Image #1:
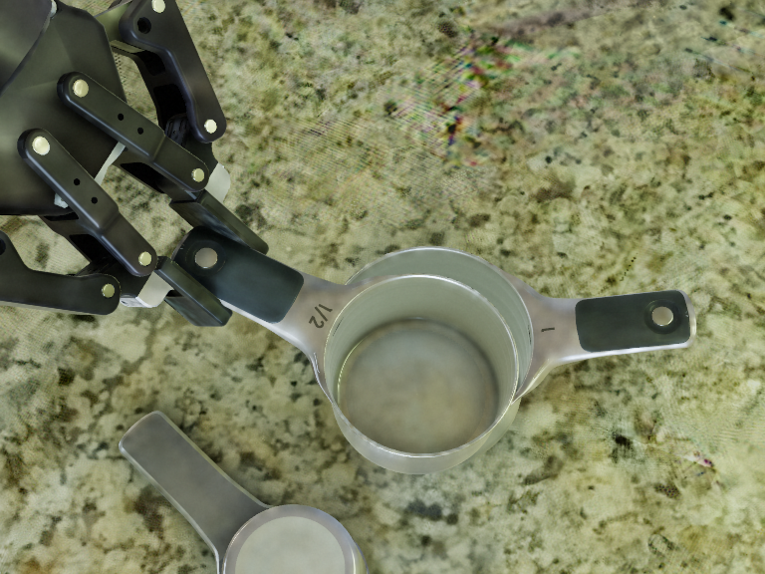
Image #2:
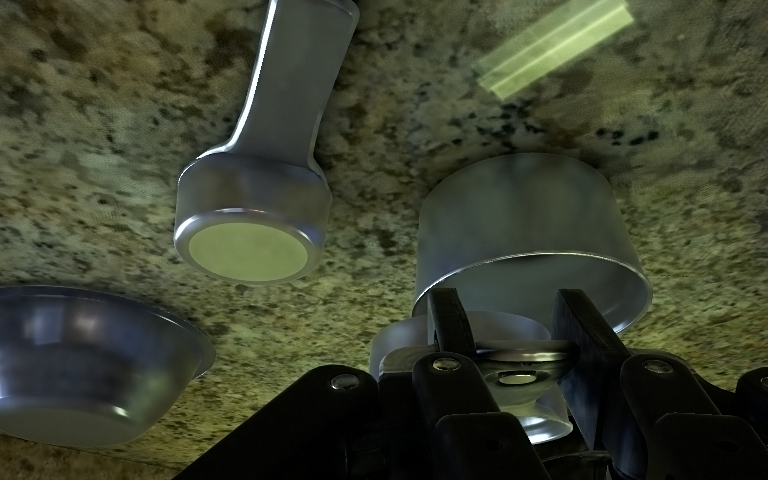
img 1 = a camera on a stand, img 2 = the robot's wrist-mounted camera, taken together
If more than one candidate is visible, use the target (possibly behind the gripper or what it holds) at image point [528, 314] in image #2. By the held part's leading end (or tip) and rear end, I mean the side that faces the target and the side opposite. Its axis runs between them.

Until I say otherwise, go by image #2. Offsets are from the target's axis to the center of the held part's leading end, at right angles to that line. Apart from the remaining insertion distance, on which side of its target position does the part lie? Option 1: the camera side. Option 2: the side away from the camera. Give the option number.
2
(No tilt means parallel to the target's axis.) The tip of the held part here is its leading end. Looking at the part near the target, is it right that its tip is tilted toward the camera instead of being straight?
Yes
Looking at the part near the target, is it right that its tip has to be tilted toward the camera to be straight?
No
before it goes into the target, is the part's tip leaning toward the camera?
yes
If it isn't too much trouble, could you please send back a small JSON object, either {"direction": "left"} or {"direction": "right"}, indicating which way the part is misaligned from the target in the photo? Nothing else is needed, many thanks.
{"direction": "left"}
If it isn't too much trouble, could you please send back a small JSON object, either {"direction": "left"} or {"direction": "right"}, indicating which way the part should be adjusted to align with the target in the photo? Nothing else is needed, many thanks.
{"direction": "right"}
